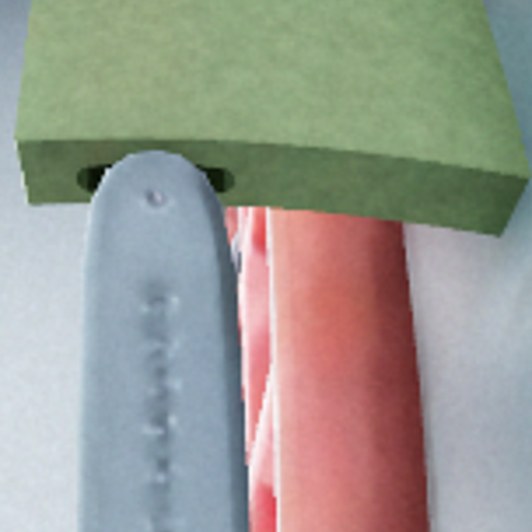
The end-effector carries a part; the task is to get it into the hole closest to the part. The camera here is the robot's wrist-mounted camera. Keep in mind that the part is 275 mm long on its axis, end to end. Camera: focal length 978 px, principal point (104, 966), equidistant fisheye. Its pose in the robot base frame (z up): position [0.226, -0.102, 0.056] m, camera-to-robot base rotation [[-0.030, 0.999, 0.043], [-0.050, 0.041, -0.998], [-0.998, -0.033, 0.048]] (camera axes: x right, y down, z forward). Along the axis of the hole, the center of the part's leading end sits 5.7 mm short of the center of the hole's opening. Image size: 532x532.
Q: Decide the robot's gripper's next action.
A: Move the part 11 mm away from the viewer. Then push it straight in.

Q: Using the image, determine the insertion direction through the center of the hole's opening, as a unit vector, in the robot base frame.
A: [-1.00, 0.00, 0.00]

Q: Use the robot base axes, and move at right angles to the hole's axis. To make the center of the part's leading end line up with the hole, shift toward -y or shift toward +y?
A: -y

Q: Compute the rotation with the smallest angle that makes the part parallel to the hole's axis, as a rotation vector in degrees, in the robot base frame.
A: [0, -2, -1]
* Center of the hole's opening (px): (155, 178)
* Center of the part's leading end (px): (154, 155)
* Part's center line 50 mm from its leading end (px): (161, 430)
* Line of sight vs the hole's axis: 46 degrees
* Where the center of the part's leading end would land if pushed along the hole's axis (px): (155, 130)
